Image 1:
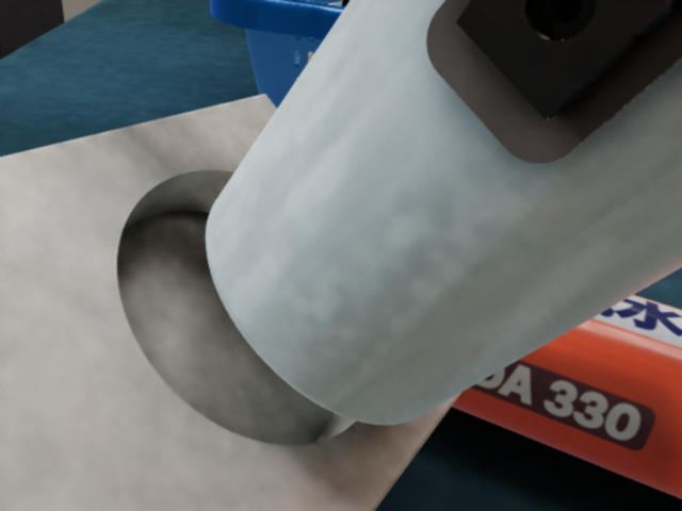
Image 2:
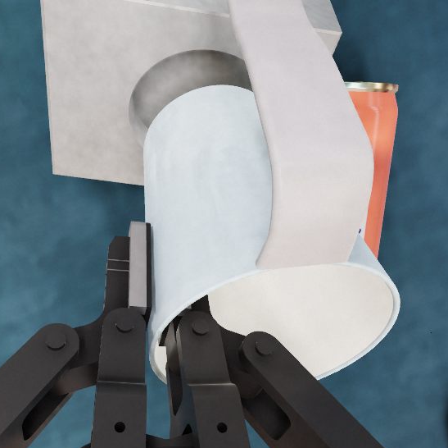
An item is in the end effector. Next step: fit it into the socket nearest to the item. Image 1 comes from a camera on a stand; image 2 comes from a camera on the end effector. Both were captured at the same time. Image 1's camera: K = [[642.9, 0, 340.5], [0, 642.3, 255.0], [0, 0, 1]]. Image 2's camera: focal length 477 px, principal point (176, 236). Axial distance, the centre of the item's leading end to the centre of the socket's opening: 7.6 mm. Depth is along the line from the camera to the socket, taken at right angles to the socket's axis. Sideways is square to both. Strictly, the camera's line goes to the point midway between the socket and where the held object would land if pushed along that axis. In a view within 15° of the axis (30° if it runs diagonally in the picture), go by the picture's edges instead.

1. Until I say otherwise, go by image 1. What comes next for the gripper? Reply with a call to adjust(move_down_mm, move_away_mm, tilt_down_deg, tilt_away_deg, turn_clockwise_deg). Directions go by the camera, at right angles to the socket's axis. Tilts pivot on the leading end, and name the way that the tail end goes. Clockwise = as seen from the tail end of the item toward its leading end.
adjust(-8.8, -5.6, 3, -10, 0)
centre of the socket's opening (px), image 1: (267, 294)
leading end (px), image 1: (326, 298)
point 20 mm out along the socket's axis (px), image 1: (320, 247)
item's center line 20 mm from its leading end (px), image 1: (387, 240)
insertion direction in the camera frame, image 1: [-0.60, 0.51, 0.62]
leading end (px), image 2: (210, 144)
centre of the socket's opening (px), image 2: (201, 117)
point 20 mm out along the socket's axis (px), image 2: (201, 146)
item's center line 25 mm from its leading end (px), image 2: (222, 180)
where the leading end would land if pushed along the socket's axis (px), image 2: (210, 134)
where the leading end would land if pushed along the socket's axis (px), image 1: (306, 313)

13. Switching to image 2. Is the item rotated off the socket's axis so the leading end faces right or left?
left

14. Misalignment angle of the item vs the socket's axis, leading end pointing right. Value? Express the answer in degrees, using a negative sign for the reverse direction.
-10
